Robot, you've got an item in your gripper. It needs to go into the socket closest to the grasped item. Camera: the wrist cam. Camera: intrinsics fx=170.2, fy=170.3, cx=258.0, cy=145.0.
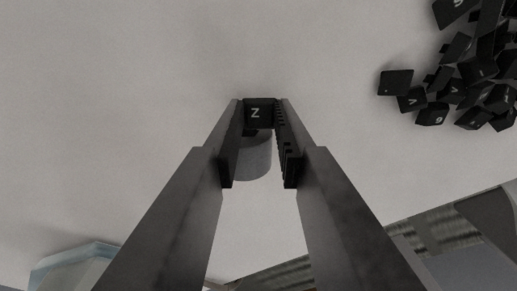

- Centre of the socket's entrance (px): [243, 131]
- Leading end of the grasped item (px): [259, 130]
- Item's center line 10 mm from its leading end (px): [259, 114]
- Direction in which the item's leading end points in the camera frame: [0.01, 0.84, 0.54]
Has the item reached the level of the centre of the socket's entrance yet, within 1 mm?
No
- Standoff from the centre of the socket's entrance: 3.0 mm
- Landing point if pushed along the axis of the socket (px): [259, 134]
